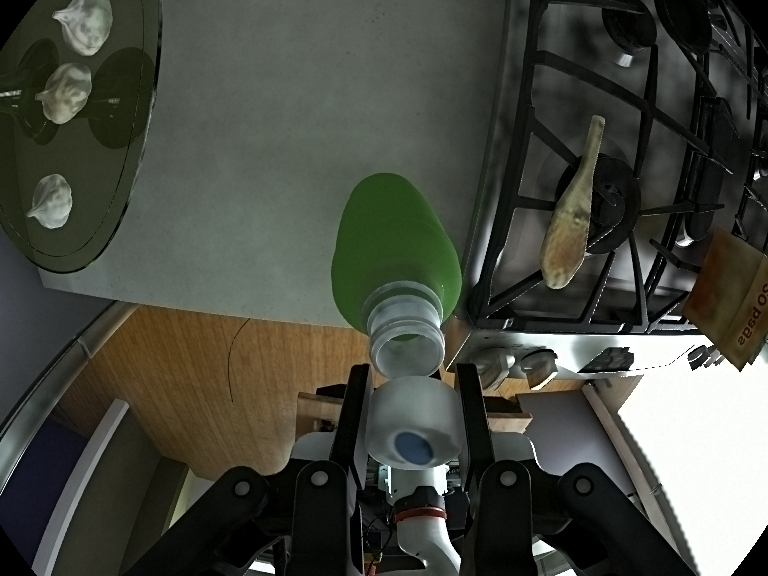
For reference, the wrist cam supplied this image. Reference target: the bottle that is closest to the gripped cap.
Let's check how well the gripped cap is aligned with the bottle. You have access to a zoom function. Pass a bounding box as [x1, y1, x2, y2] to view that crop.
[310, 310, 490, 490]
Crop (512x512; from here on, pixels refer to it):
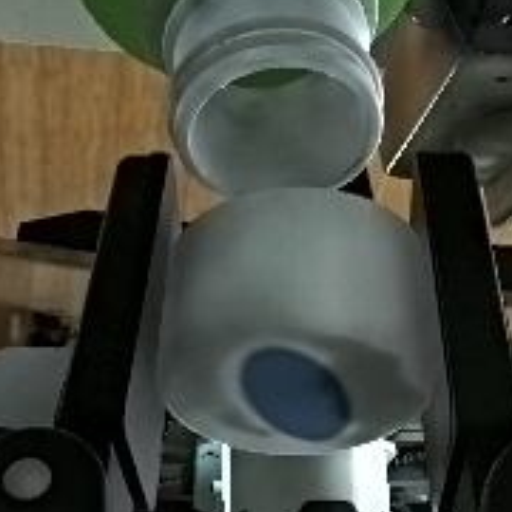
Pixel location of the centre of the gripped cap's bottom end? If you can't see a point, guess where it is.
(297, 274)
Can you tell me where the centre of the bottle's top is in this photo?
(280, 139)
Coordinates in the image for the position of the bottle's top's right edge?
(385, 123)
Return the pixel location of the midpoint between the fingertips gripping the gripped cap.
(297, 207)
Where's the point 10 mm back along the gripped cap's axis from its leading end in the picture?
(297, 344)
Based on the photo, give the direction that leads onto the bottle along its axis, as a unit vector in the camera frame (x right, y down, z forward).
[-0.03, -0.49, 0.87]
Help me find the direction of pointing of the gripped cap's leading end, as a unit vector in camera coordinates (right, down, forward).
[0.07, -0.50, 0.87]
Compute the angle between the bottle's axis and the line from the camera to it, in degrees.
43
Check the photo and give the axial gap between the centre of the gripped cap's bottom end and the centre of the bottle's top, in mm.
14.8
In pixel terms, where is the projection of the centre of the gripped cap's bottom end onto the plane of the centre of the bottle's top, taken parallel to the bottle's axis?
(285, 185)
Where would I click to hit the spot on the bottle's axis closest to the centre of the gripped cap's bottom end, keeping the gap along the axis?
(292, 229)
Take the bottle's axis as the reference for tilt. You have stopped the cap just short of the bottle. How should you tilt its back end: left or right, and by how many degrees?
Right, 6°
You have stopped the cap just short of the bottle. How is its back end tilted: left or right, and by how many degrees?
Left, 6°
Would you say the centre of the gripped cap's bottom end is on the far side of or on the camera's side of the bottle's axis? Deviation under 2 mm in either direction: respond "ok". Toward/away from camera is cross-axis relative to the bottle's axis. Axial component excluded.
far side
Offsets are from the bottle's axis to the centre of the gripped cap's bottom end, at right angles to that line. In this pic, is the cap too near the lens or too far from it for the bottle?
Too far
